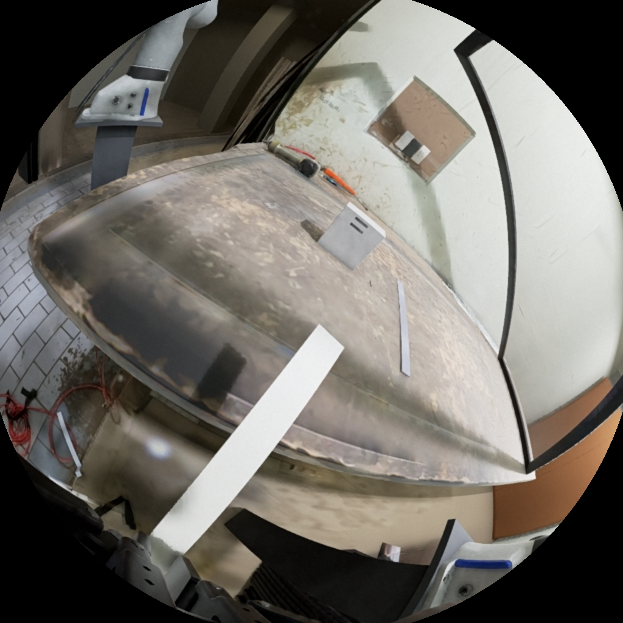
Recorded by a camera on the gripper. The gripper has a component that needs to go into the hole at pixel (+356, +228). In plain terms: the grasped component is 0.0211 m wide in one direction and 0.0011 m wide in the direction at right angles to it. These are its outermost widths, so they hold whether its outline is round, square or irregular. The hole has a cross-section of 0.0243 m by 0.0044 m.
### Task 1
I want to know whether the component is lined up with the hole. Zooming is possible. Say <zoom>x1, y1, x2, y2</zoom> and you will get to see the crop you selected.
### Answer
<zoom>170, 120, 520, 470</zoom>
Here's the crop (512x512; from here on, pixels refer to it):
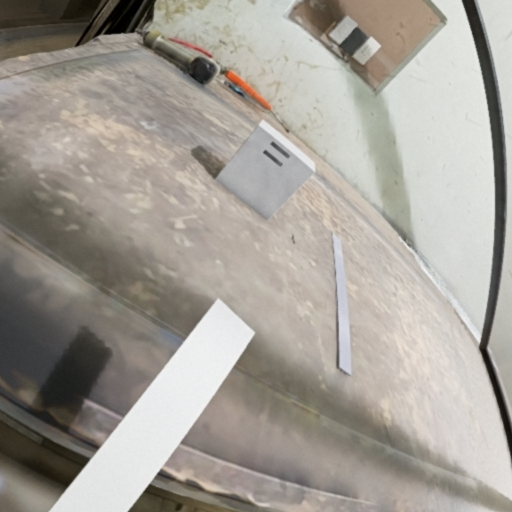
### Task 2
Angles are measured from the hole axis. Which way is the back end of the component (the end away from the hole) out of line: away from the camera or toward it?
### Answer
Away from the camera
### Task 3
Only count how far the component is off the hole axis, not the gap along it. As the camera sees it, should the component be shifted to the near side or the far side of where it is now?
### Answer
the far side
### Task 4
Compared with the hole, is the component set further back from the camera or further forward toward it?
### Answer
Further forward
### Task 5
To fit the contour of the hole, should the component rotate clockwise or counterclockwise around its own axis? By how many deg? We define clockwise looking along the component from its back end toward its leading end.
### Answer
Counterclockwise, 1 degree
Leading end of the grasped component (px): (236, 315)
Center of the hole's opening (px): (273, 158)
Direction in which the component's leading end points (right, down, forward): [0.54, -0.66, 0.53]
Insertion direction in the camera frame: [0.27, -0.59, 0.76]
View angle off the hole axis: 17 degrees
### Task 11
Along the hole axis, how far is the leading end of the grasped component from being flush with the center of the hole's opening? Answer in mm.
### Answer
Hard to tell at this size: about 219 to 256 mm. A closer look would settle it.
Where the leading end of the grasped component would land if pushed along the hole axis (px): (283, 151)
